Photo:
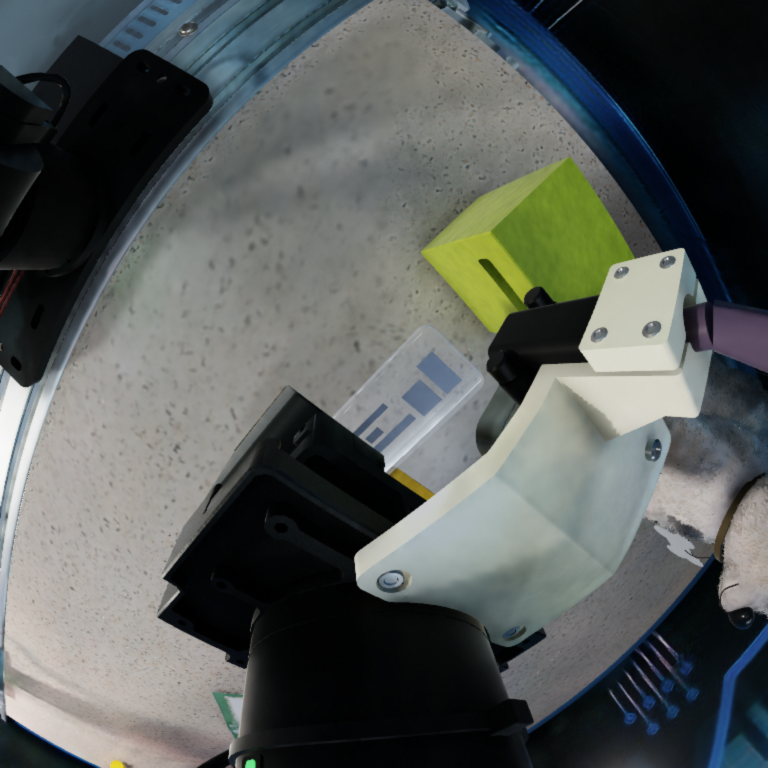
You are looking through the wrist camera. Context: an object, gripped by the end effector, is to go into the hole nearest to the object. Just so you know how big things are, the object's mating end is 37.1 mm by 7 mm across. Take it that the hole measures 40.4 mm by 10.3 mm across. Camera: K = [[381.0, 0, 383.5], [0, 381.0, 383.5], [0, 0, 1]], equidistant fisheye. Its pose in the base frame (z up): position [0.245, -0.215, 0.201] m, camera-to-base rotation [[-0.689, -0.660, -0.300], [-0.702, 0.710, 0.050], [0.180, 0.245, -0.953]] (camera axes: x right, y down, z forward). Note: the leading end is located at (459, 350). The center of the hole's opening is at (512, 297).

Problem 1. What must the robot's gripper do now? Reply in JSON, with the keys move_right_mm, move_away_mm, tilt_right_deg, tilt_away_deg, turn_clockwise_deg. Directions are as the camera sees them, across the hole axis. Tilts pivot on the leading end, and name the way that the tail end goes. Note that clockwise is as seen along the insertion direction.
{"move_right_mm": 0.6, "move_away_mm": -5.9, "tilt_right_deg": 0, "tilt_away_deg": -10, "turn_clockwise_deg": -1}

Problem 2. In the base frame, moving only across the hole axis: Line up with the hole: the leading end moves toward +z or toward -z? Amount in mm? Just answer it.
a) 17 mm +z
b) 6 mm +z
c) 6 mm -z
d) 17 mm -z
b

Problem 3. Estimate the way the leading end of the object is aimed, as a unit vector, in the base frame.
[0.06, -0.98, 0.17]

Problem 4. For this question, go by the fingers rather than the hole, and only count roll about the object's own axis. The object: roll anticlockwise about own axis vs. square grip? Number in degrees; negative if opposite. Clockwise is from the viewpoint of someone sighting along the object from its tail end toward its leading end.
0

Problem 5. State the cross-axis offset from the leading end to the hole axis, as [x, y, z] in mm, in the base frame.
[1.6, 0.0, 5.7]

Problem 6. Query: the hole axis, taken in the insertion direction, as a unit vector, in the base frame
[0.00, -1.00, 0.00]

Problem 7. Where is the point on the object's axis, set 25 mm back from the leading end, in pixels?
(416, 393)

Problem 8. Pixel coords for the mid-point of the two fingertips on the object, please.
(350, 452)

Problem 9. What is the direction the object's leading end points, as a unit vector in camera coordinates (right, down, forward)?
[0.68, -0.70, -0.23]

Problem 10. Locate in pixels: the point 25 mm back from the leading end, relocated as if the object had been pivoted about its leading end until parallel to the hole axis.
(415, 394)

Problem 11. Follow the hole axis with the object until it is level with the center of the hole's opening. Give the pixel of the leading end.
(508, 299)

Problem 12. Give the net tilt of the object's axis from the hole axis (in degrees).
10
